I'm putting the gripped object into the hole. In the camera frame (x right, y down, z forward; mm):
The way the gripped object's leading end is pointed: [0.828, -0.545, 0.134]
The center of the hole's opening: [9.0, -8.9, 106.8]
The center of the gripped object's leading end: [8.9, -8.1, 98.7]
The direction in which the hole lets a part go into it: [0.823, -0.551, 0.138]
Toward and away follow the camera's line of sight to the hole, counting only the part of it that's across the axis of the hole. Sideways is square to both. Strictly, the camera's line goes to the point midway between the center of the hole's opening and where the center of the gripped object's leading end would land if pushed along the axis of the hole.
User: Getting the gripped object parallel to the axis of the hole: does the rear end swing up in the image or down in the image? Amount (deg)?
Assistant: 0°
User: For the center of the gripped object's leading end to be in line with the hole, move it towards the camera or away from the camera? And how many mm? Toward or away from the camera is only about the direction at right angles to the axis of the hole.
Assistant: 8 mm away
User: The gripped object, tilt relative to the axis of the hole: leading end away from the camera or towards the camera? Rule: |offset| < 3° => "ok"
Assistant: ok
